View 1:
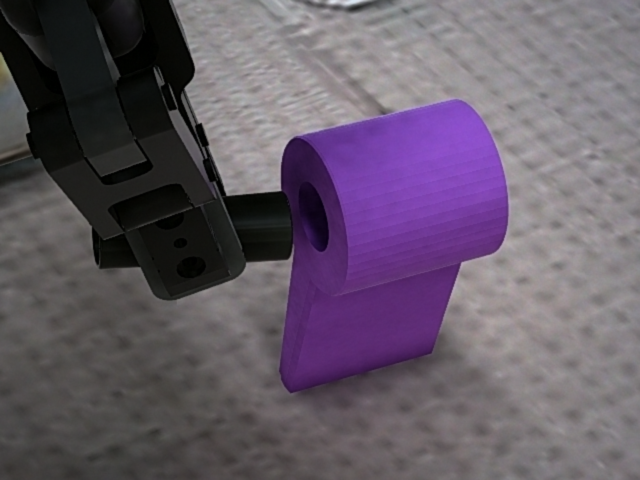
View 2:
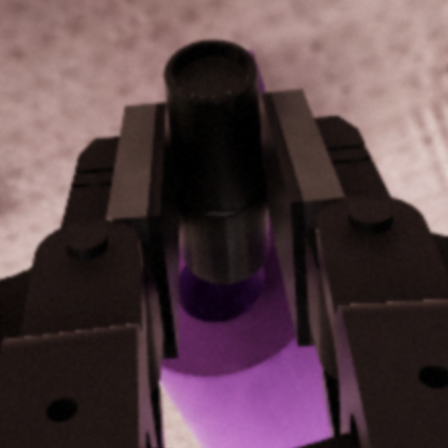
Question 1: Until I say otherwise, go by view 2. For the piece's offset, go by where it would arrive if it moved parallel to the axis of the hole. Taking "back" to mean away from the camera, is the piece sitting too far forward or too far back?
too far back

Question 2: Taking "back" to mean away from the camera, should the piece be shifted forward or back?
forward

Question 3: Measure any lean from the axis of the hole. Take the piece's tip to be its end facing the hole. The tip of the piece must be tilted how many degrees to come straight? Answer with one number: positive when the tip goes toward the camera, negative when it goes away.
+5°

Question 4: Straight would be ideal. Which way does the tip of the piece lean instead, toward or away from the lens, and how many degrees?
Away from the lens, 5°

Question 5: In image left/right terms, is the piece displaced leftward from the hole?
No

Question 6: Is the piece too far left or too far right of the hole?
right

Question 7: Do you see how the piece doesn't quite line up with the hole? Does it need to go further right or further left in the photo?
It needs to go further left.

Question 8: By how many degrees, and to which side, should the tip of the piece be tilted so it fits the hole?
11° to the right
